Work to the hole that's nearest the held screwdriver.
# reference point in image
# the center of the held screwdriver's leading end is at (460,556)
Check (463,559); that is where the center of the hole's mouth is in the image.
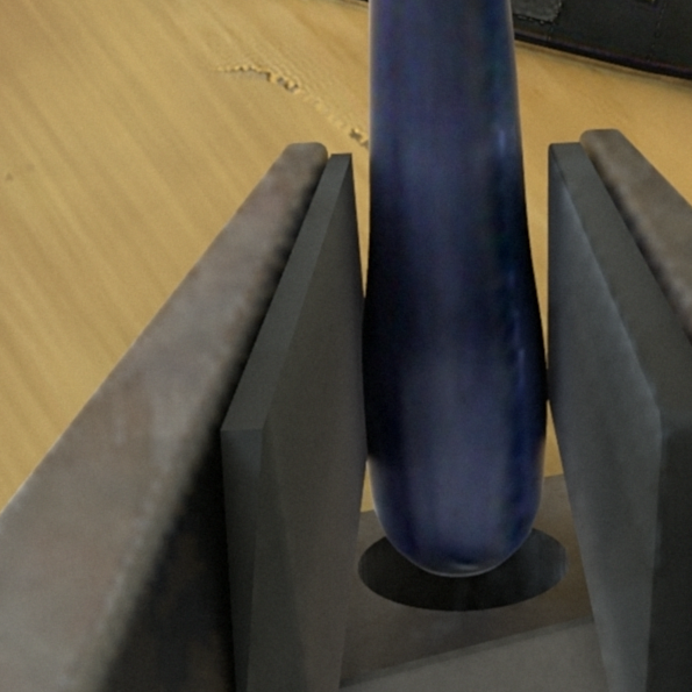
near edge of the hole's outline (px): (465,611)
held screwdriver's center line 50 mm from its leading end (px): (432,67)
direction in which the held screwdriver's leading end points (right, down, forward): [0.06, 0.96, 0.26]
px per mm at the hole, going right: 9.3
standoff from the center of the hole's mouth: 1 mm
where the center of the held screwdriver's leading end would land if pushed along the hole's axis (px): (461,567)
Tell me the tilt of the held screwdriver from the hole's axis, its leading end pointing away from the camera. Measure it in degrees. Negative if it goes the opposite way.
5
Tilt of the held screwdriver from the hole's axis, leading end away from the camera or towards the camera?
away
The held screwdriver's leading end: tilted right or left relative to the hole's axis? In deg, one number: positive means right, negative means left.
1
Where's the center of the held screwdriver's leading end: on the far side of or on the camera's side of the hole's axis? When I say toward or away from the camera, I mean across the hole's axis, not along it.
camera's side
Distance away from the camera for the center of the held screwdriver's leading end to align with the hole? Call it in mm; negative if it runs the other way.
2
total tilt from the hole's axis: 5 degrees
